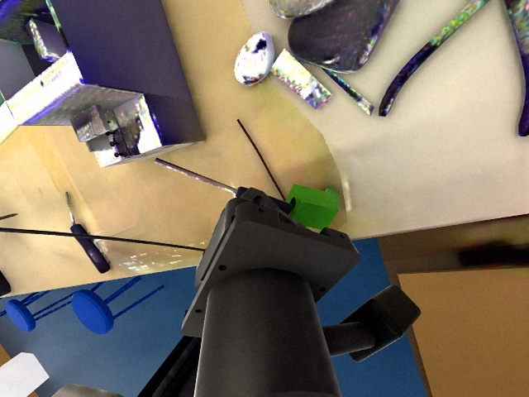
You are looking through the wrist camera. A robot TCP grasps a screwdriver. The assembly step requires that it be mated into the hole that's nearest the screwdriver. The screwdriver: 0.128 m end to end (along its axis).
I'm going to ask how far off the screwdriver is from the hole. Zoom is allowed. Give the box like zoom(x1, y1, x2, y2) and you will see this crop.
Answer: zoom(250, 160, 350, 260)
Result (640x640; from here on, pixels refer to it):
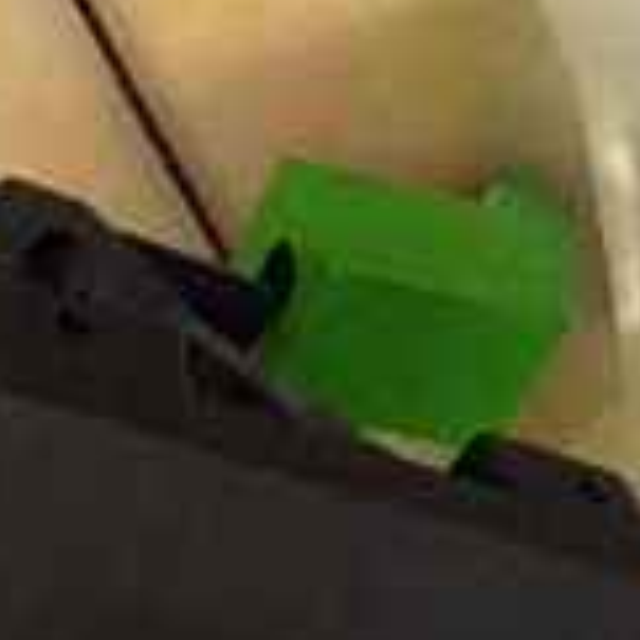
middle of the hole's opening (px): (274, 285)
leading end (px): (258, 322)
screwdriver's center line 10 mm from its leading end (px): (201, 302)
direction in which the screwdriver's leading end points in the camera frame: [0.91, 0.33, 0.27]
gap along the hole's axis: 1.6 mm
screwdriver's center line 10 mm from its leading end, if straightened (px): (198, 309)
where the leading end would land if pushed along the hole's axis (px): (267, 324)

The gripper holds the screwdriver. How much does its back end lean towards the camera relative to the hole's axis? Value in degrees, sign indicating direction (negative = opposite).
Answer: 1

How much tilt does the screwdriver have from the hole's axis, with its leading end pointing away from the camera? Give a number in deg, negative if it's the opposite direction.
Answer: 1
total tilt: 7°
